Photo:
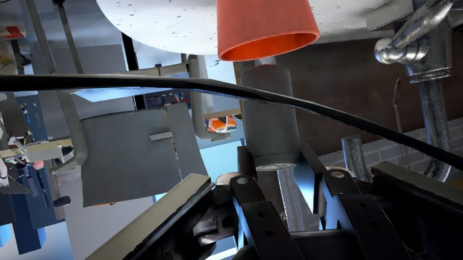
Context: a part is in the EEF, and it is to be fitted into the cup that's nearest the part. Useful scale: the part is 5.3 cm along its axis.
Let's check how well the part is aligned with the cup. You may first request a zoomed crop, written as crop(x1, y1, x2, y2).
crop(130, 20, 330, 220)
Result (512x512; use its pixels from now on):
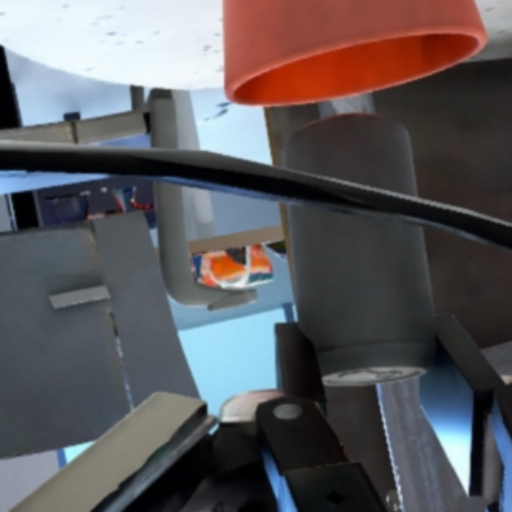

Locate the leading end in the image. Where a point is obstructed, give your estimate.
[344, 138]

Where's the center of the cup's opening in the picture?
[353, 73]

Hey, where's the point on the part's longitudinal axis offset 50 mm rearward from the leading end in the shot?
[370, 361]

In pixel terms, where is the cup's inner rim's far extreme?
[356, 93]

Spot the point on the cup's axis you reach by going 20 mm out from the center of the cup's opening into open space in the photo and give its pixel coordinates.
[370, 163]

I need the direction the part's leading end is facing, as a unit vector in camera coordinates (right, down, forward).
[-0.07, -0.96, 0.28]

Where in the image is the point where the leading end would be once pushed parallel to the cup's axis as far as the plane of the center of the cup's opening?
[333, 77]

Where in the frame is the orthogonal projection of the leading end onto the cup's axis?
[365, 134]

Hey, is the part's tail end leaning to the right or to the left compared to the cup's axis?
left

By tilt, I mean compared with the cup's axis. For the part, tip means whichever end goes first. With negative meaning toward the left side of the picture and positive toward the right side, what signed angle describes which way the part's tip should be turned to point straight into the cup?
-3°

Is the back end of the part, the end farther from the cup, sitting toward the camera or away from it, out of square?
Toward the camera

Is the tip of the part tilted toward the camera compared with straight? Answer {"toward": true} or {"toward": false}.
{"toward": false}

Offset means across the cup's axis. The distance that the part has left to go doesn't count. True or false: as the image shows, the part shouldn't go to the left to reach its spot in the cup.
True
